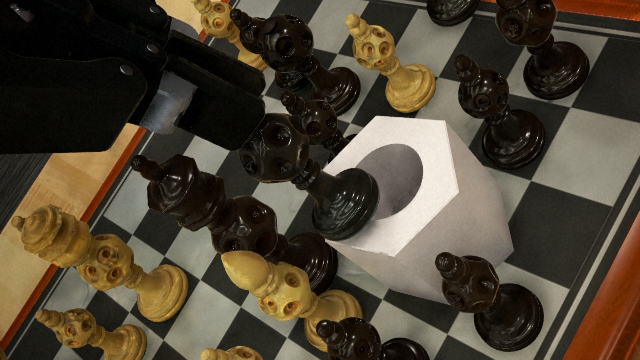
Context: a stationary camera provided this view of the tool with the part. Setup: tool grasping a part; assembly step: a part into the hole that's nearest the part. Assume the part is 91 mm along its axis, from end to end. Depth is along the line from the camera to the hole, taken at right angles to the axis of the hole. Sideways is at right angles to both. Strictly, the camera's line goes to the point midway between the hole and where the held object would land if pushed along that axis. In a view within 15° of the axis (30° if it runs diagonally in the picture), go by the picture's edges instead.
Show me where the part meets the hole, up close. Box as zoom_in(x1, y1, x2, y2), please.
zoom_in(200, 50, 490, 340)
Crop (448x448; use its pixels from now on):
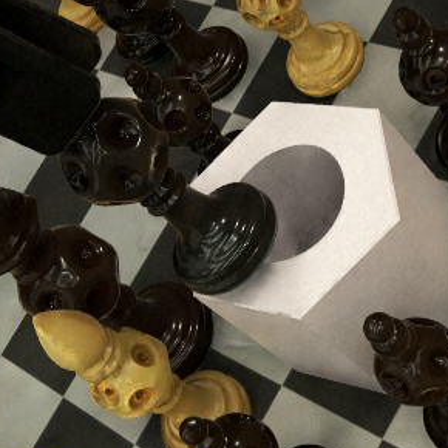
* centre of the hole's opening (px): (283, 202)
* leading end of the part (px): (232, 245)
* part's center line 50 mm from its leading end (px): (100, 142)
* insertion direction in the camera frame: [0.54, 0.45, 0.71]
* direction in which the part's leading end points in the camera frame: [0.66, 0.52, 0.54]
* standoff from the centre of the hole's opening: 4.9 mm
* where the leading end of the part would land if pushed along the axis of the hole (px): (241, 253)
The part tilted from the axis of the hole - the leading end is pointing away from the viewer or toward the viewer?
toward
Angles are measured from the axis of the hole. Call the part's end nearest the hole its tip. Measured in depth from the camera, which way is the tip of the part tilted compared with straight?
Toward the camera
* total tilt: 12°
